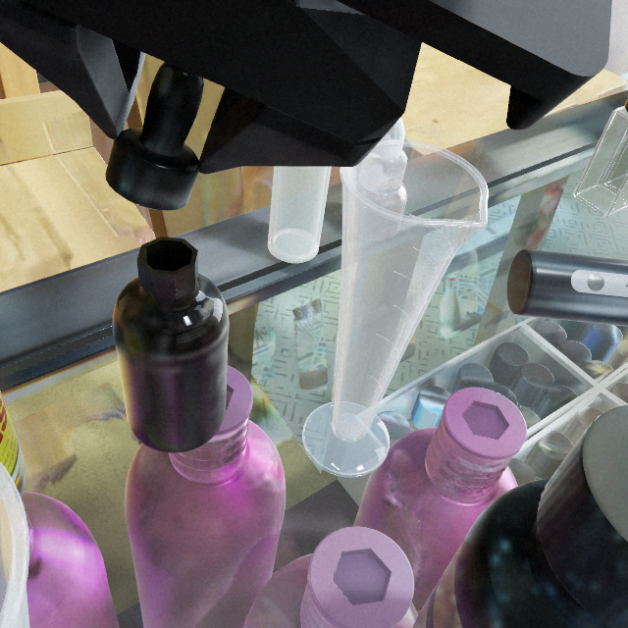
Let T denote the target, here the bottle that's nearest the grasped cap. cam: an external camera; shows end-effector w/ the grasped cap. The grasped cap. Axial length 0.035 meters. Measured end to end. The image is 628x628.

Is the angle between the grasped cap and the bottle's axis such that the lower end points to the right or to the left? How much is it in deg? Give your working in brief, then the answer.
Lower end at [147, 189]
30 mm back along its center line: [180, 82]
If it were straight, that would be at [138, 80]
The difference has a component of 41.9 px to the right
At about 4.38 px/mm, that's 41.9 / 4.38 = 9.6 mm
Its rear end leans asin(9.6 / 30) = 19° that way, so its lower end points to the left
Answer: Left, 19 degrees

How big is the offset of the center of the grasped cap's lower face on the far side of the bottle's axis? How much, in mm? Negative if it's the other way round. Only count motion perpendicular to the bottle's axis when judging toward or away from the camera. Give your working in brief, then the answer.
Lower end at [147, 189], bottle at [167, 255]
Gap along the axis ≈ 19.9 mm
Pushed straight on, it lands at [151, 248]
Its miss has a component of 7.2 px further from the camera
Scale that way ≈ 2.25 px/mm
Offset = 7.2 / 2.25 = 3.2 mm
Answer: 3.2

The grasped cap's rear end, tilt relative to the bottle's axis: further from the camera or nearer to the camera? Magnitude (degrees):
Further, 5 degrees
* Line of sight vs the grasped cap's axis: 63 degrees
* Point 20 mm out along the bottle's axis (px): [164, 196]
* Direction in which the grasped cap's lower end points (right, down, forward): [-0.40, 0.75, 0.53]
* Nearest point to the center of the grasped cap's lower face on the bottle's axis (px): [164, 196]
